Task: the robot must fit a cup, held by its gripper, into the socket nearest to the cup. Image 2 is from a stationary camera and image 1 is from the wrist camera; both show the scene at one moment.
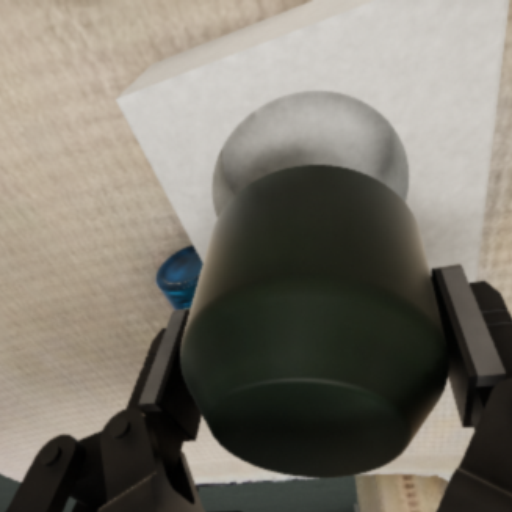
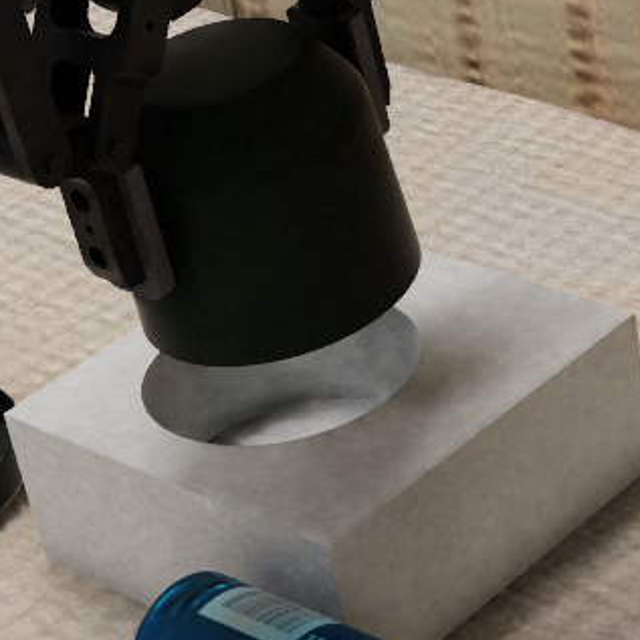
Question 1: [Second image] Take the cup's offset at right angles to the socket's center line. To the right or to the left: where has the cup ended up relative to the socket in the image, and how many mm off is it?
To the right, 4.7 mm
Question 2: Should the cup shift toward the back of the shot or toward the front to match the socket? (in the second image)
Toward the back
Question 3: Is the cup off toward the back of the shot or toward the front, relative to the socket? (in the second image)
Toward the front
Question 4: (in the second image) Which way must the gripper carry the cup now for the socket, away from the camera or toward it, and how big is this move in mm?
Away from the camera, 9.8 mm.
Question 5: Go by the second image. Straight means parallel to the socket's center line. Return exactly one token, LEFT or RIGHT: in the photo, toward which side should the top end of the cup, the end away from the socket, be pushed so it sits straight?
RIGHT
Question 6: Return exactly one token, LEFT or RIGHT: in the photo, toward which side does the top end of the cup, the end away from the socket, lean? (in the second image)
LEFT
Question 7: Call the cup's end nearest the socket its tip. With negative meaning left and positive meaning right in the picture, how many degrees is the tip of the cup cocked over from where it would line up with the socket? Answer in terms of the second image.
4.1°
